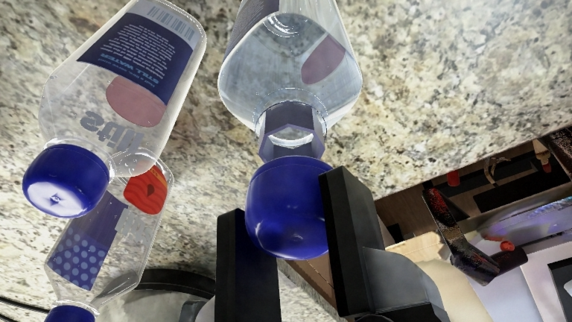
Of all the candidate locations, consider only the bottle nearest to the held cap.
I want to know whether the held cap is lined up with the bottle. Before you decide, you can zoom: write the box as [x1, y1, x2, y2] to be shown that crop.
[160, 62, 420, 322]
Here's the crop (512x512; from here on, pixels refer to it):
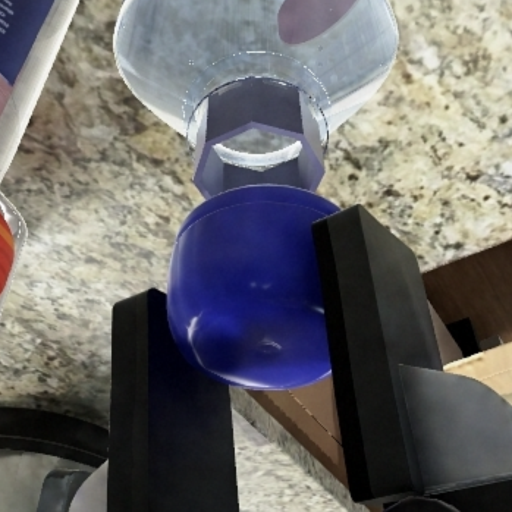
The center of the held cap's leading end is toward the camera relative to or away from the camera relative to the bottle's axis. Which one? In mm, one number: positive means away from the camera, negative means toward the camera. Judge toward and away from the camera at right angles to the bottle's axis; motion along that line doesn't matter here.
-4.8
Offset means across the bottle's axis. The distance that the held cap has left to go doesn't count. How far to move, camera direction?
4.8 mm away from the camera.
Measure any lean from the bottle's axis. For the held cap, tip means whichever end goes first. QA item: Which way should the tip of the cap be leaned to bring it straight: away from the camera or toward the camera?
The tip should be leaned 6° away from the camera.
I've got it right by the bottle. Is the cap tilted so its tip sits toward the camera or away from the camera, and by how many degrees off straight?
Tip toward the camera, 6°
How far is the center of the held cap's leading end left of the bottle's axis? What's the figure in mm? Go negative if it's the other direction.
-1.5
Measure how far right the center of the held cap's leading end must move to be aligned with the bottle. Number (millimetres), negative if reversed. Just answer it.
-1.5
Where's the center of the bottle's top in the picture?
[258, 176]
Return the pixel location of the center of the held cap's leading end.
[268, 244]
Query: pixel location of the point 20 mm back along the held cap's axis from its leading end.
[267, 347]
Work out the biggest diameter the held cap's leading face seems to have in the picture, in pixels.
183 px
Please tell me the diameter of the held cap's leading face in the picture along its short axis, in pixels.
119 px
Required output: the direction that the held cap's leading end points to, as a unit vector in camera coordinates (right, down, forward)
[0.03, -0.72, 0.69]
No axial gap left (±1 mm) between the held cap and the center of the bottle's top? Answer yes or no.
no
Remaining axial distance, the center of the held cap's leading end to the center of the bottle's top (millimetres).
24.4 mm
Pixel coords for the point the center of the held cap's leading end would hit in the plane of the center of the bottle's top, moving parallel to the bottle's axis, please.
[265, 157]
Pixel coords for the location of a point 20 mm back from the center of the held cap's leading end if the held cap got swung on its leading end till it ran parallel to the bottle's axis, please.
[271, 339]
